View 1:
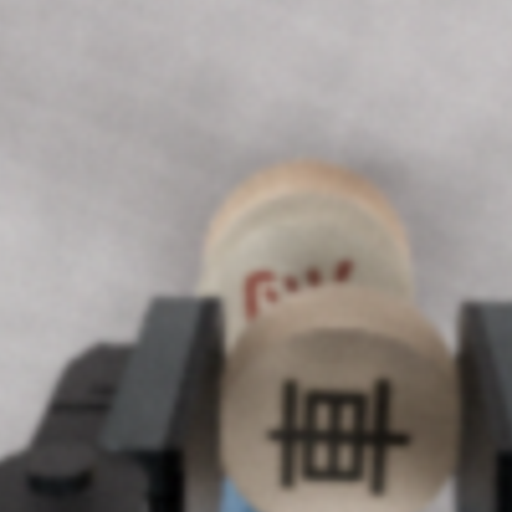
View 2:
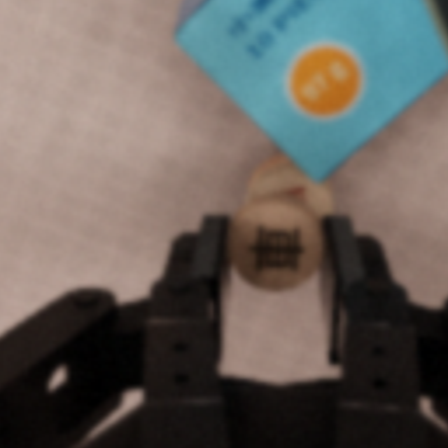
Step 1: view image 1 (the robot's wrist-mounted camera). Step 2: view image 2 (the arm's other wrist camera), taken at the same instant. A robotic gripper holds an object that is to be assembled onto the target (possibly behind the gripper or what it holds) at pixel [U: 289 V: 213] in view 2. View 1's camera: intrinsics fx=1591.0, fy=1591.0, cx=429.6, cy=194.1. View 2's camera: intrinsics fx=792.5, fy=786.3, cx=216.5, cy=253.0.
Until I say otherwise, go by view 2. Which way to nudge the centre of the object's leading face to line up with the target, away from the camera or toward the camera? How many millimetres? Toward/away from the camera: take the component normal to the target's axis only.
away, 0.3 mm
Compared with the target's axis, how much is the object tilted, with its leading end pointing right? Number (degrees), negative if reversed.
-1
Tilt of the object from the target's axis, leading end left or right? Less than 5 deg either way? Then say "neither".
neither
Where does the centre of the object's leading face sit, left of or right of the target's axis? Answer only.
left
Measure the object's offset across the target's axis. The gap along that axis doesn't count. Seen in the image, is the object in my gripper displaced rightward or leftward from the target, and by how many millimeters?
Leftward, 3.8 mm
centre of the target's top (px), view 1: (305, 320)
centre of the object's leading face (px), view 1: (340, 386)
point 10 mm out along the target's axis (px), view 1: (304, 358)
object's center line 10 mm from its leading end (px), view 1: (339, 434)
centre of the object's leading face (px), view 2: (275, 234)
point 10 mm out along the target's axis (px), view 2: (289, 226)
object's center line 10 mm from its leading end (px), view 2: (275, 248)
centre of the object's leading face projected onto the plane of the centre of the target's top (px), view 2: (276, 212)
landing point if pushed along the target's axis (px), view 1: (339, 322)
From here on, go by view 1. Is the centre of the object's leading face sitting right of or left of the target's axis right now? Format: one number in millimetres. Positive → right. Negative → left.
3.8
